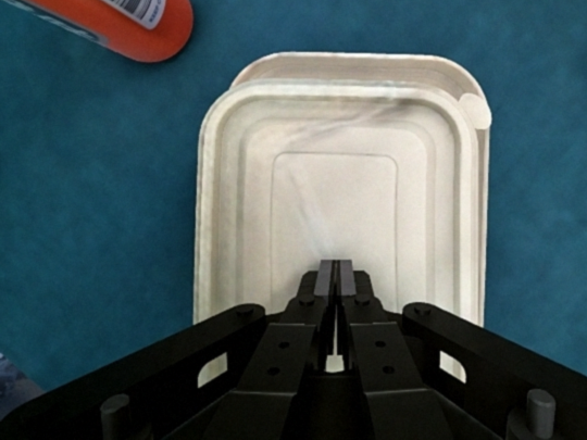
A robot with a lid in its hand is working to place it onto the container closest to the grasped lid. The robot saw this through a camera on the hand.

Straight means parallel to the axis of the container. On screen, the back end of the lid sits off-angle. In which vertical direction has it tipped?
Up

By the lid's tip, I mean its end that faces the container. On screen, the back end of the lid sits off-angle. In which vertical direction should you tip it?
Down

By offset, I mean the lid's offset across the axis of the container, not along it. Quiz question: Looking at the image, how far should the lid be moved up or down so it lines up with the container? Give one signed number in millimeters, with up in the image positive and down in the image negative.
+14.3 mm

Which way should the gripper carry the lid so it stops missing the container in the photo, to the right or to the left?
It should carry it to the right.
